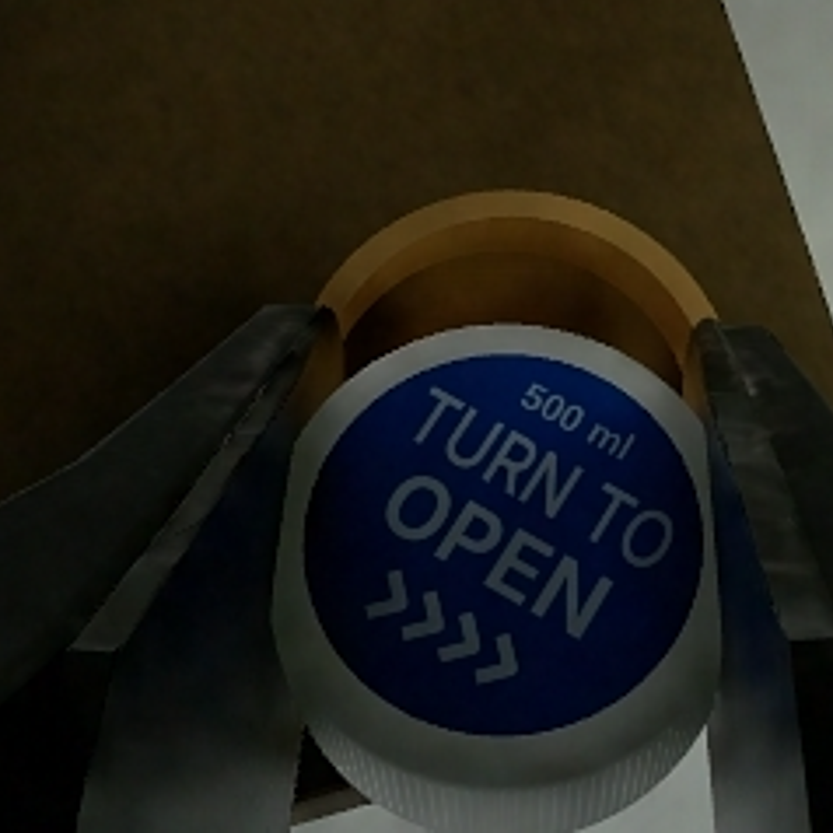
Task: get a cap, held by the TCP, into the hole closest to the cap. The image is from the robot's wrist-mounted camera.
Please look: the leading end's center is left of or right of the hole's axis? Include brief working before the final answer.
Leading end at [507, 611], hole at [517, 403]
Gap along the axis ≈ 19.4 mm
Pushed straight in, it lands at [487, 650]
Its miss has a component of 27.4 px left
Scale that way ≈ 12.58 px/mm
Offset = 27.4 / 12.58 = 2.2 mm
So: Left
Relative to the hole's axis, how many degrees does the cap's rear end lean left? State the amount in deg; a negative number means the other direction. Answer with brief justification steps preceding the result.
Leading end at [507, 611]
10 mm back along its center line: [504, 561]
If it were straight, that would be at [519, 587]
The difference has a component of 14.7 px left
At about 15.6 px/mm, that's 14.7 / 15.6 = 0.9 mm
Its rear end leans asin(0.9 / 10) = 5° that way, so its leading end points right
So: 5
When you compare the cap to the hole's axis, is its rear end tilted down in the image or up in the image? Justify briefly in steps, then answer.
Leading end at [507, 611]
10 mm back along its center line: [504, 561]
If it were straight, that would be at [519, 587]
The difference has a component of 25.7 px up in the image
At about 15.75 px/mm, that's 25.7 / 15.75 = 1.6 mm
Its rear end leans asin(1.6 / 10) = 9° that way, so its leading end points down in the image
So: Up
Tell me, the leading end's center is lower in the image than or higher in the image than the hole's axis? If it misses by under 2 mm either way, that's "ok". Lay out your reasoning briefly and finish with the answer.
Leading end at [507, 611], hole at [517, 403]
Gap along the axis ≈ 19.4 mm
Pushed straight in, it lands at [487, 650]
Its miss has a component of 247.8 px down in the image
Scale that way ≈ 12.58 px/mm
Offset = 247.8 / 12.58 = 19.7 mm
So: Lower
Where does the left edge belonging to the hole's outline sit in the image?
[317, 398]
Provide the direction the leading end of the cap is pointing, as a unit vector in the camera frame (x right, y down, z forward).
[0.00, 0.51, 0.86]
